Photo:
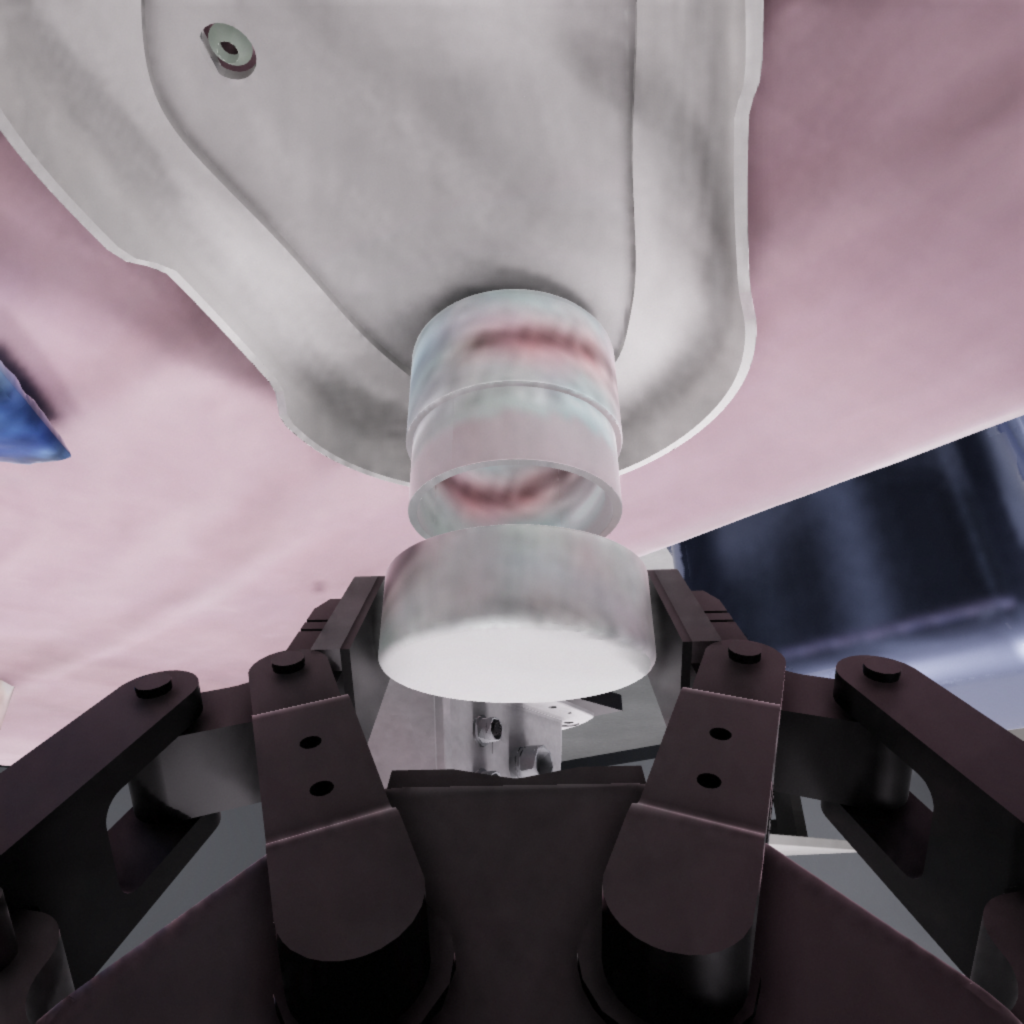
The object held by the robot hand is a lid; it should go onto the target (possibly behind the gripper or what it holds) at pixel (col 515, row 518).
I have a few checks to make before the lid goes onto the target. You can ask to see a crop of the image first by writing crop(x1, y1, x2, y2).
crop(260, 350, 710, 800)
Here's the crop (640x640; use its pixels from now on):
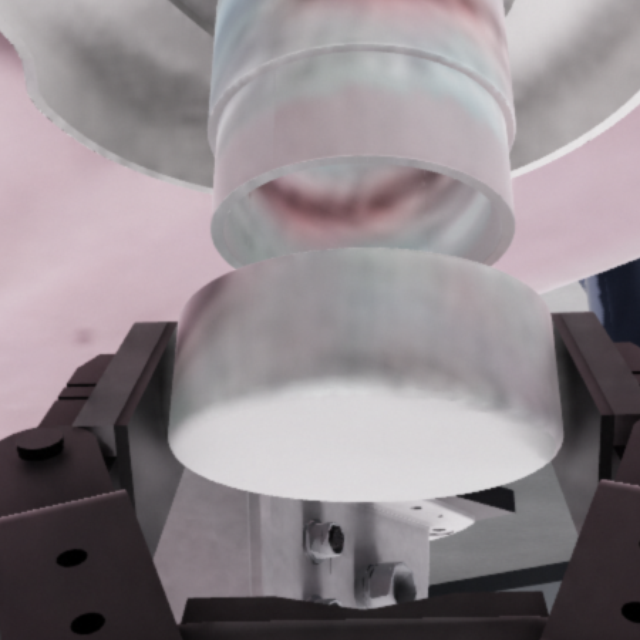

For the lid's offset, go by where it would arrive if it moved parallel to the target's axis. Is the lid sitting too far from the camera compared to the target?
Yes

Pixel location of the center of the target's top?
(362, 239)

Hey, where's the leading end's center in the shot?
(364, 332)

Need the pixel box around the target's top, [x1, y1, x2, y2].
[212, 157, 514, 301]

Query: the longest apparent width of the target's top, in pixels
302 px

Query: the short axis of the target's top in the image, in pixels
144 px

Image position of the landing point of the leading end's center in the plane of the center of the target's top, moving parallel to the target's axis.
(363, 261)
